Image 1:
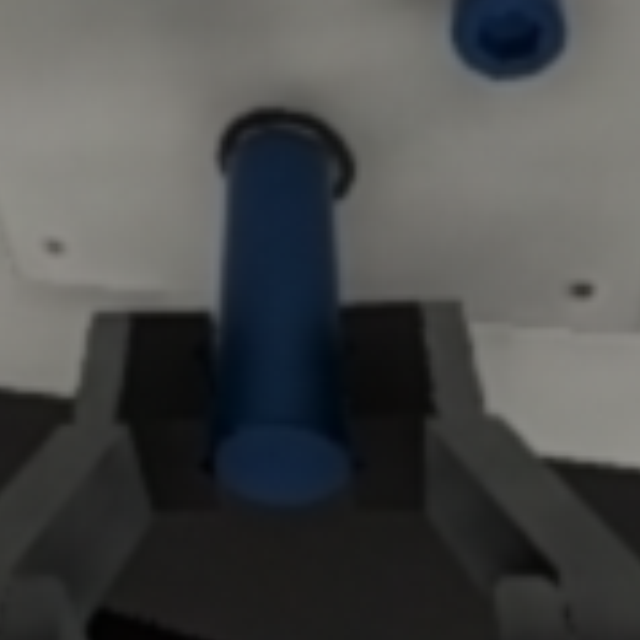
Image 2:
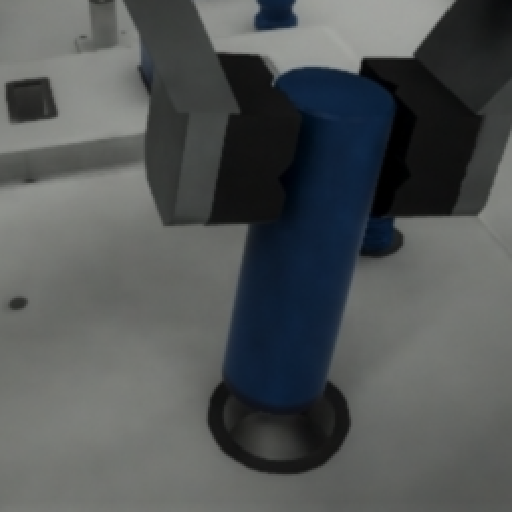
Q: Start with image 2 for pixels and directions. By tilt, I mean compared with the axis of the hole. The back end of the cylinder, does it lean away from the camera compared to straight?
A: Yes
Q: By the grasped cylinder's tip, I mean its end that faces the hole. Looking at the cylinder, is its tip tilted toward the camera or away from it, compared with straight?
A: toward
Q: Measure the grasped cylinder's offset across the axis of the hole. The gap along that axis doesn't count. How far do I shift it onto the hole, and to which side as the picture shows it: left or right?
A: 1.1 mm to the right
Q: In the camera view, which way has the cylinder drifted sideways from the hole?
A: To the left
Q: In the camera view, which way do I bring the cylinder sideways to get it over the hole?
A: To the right
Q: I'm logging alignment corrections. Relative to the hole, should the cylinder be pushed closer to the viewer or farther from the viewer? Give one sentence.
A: It should be pushed closer to the viewer.
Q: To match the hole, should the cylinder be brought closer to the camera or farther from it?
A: Closer
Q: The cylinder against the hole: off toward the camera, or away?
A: away
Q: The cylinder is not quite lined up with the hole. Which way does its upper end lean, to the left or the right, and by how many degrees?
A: To the right, 9°
